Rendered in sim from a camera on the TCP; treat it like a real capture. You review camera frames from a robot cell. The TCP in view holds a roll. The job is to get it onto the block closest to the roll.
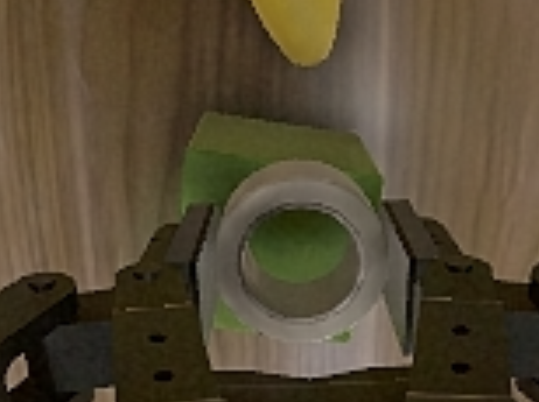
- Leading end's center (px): (298, 234)
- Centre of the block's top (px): (272, 255)
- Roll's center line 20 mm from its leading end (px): (300, 260)
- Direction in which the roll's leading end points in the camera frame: [-0.04, -0.05, 1.00]
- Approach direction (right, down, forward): [-0.06, -0.15, 0.99]
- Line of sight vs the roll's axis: 17°
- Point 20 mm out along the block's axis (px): (272, 288)
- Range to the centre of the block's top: 18.0 cm
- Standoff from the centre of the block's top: 11.9 mm
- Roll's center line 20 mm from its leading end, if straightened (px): (302, 268)
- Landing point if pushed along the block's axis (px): (296, 217)
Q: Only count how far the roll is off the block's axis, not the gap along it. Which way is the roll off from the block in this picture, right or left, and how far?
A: Right, 7.4 mm
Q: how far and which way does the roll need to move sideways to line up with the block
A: 7.4 mm left
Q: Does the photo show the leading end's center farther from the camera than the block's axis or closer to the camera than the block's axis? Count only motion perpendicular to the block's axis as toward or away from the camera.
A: Closer
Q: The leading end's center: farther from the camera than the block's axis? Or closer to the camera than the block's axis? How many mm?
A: Closer, 10.9 mm
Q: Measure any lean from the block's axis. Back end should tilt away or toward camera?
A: away
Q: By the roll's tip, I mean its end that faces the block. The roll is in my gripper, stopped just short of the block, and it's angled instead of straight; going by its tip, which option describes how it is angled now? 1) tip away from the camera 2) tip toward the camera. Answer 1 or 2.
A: 1
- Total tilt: 6°
